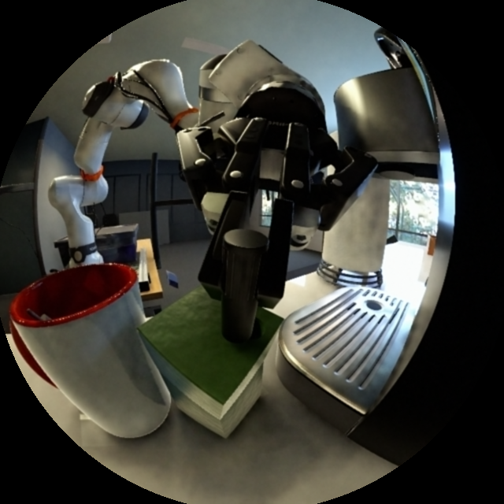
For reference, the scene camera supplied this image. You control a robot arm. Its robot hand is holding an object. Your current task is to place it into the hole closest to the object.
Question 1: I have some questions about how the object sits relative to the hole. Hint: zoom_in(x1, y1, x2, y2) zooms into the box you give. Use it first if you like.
zoom_in(140, 220, 330, 410)
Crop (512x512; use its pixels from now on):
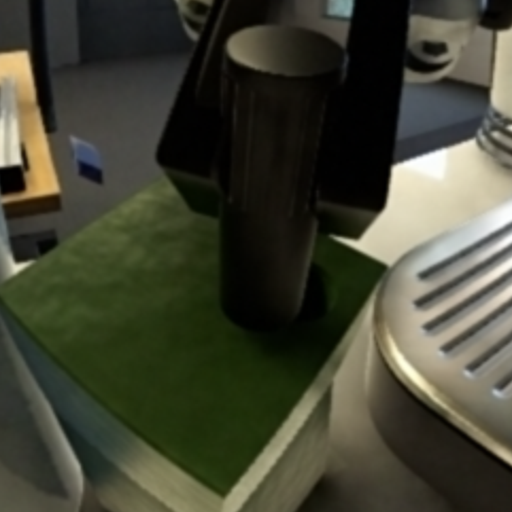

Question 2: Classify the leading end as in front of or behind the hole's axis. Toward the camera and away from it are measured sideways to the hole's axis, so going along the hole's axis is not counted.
In front

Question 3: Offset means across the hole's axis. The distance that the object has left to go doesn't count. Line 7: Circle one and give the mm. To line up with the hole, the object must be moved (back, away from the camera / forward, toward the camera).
Back, away from the camera, 6.3 mm

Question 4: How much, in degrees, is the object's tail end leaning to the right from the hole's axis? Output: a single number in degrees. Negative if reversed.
-3

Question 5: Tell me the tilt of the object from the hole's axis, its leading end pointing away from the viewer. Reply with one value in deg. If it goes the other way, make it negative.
+1

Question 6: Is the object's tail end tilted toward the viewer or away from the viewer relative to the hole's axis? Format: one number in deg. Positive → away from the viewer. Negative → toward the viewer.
-1

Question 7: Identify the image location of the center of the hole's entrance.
[296, 288]

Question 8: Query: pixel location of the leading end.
[260, 299]

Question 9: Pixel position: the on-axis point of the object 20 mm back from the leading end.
[269, 207]

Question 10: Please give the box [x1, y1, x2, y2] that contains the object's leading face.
[219, 268, 301, 333]

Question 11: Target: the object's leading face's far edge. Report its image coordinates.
[268, 269]

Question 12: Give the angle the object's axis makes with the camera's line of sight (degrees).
35

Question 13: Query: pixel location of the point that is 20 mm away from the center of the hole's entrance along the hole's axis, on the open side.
[320, 203]

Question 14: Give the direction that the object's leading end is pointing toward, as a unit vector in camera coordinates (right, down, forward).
[-0.11, 0.87, 0.48]

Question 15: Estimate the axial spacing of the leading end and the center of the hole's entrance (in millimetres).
3.3

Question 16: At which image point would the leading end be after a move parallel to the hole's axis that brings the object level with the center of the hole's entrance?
[257, 310]
